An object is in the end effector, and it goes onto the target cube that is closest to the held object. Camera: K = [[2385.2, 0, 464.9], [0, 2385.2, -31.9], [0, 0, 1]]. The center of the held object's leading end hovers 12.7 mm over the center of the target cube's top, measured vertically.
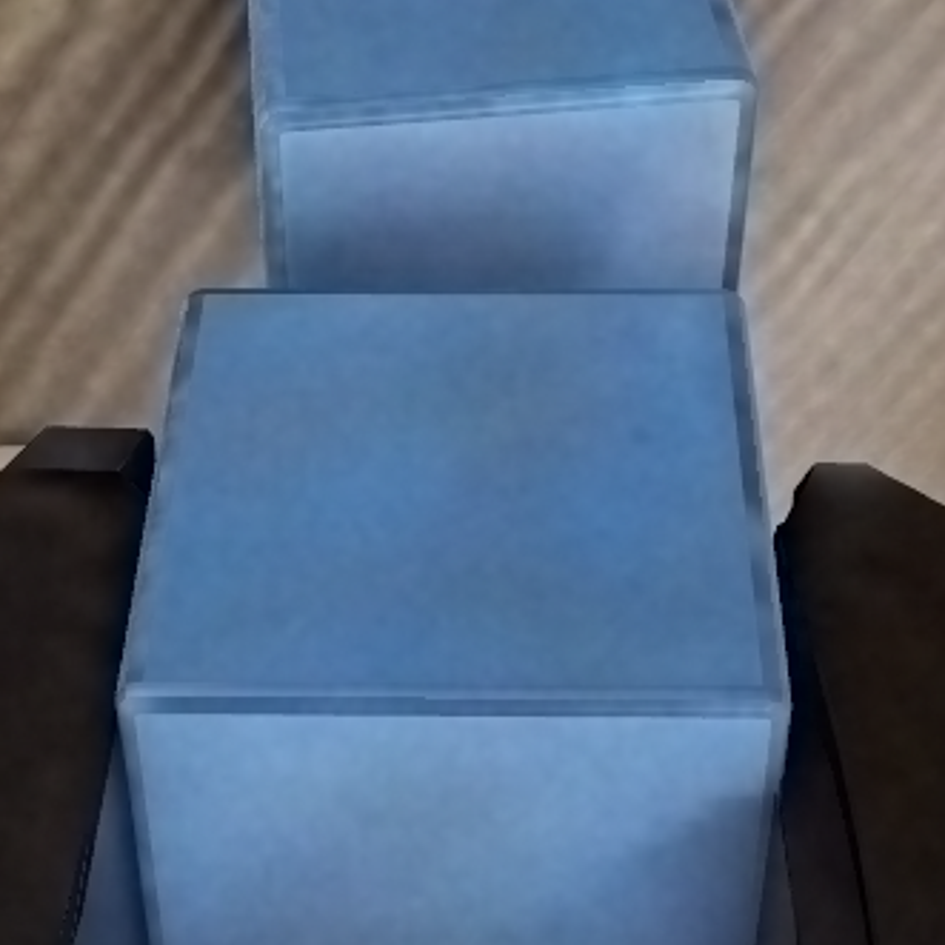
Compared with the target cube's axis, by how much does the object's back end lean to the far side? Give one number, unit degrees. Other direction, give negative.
-1

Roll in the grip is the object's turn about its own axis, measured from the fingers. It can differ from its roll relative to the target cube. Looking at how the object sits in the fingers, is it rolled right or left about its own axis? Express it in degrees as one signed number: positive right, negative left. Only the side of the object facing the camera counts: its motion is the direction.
-1

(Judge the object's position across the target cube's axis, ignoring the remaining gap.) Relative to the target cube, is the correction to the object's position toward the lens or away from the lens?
Toward the lens

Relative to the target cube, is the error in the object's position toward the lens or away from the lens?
Away from the lens

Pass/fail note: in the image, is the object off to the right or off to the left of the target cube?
Off to the left

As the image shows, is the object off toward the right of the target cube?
No
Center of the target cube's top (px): (508, 297)
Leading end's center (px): (464, 480)
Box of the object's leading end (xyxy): [182, 276, 746, 660]
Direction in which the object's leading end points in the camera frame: [0.02, -0.57, 0.82]
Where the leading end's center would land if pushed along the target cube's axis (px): (443, 323)
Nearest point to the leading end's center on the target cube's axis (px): (535, 454)
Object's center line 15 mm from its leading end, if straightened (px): (494, 702)
